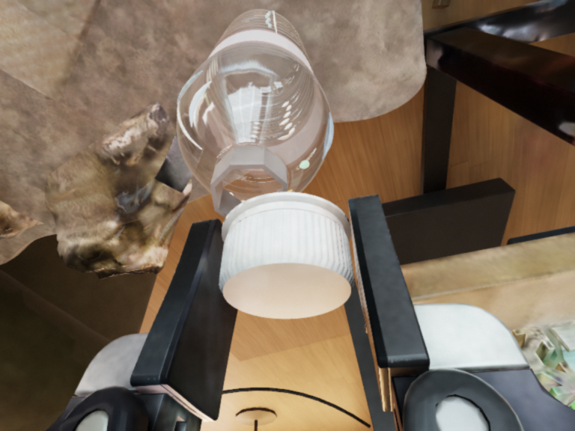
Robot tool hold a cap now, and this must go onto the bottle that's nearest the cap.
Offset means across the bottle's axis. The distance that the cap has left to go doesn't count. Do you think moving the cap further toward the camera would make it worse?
Yes
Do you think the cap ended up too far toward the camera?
Yes
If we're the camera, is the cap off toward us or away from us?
toward us
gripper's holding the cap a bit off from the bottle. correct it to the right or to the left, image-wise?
to the left
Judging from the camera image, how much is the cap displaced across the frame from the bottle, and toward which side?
10 mm toward the right
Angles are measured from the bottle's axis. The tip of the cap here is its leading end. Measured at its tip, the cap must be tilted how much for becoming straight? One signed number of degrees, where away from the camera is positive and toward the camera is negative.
+12.4°
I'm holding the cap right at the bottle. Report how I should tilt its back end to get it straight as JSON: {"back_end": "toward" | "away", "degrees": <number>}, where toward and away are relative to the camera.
{"back_end": "toward", "degrees": 12.4}
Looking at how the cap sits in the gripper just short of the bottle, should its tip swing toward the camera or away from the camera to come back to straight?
Its tip should swing 12.4° away from the camera.
